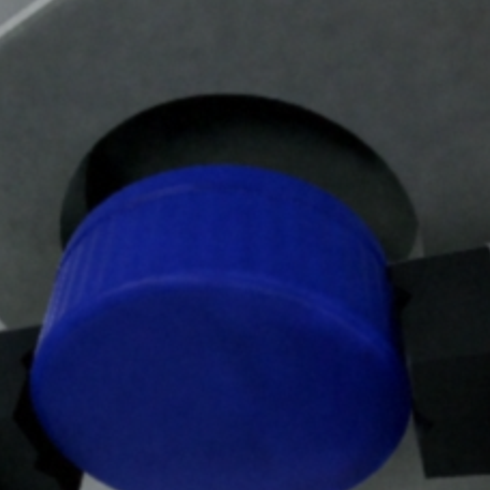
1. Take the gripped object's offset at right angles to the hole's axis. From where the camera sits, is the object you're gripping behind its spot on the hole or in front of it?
Behind

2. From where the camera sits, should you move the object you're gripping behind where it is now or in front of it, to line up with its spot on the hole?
In front

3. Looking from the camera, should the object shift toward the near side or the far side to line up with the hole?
Near side

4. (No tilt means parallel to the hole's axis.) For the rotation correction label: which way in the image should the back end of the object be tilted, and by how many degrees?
Left, 7°
